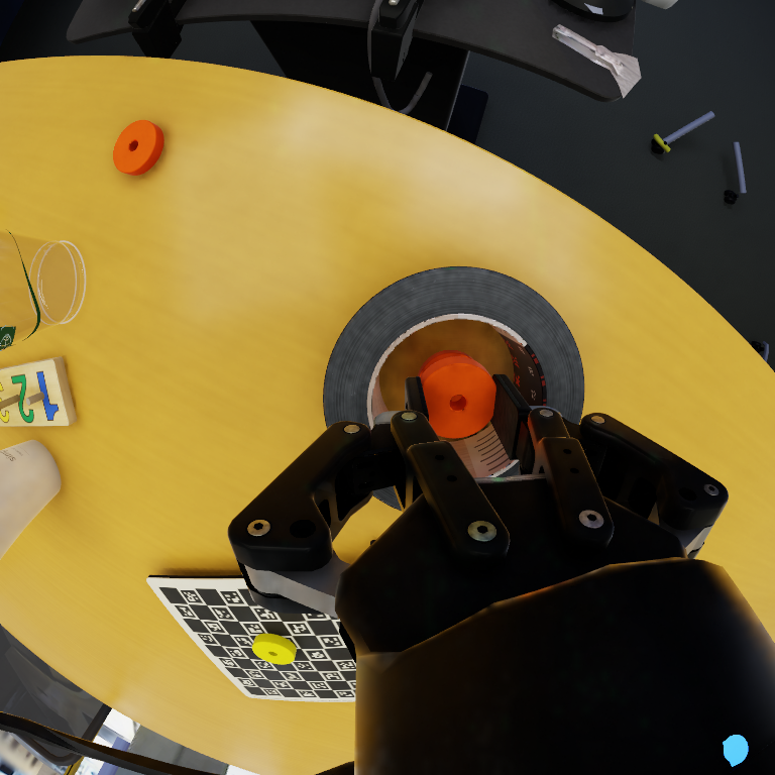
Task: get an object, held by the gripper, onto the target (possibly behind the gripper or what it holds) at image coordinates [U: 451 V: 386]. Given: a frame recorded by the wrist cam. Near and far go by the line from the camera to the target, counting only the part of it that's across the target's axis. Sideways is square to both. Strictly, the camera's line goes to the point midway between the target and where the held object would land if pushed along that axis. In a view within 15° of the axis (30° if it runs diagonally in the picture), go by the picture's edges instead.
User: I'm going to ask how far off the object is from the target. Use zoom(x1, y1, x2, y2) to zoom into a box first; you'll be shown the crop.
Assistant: zoom(400, 310, 540, 450)
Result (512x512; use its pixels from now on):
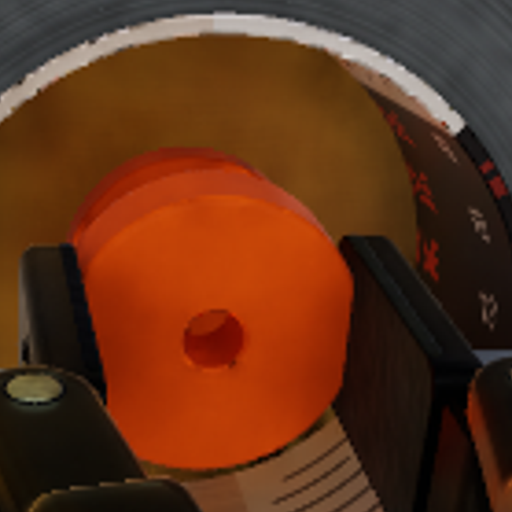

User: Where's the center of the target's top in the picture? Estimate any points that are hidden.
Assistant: [190, 280]

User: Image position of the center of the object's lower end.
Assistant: [199, 305]

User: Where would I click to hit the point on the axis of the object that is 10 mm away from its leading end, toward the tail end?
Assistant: [214, 341]

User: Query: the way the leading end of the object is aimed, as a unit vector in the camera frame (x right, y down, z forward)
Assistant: [-0.01, -0.41, 0.91]

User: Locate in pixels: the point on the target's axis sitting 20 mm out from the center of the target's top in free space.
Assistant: [208, 322]

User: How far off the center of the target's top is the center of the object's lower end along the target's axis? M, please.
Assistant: 0.0280 m

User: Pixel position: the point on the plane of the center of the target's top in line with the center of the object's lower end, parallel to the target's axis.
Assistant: [175, 249]

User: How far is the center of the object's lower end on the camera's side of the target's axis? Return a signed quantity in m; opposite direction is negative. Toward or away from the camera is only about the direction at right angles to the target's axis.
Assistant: 0.0052

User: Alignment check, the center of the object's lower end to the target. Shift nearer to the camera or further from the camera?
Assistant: further

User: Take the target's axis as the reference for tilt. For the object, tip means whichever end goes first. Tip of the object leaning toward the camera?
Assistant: Yes
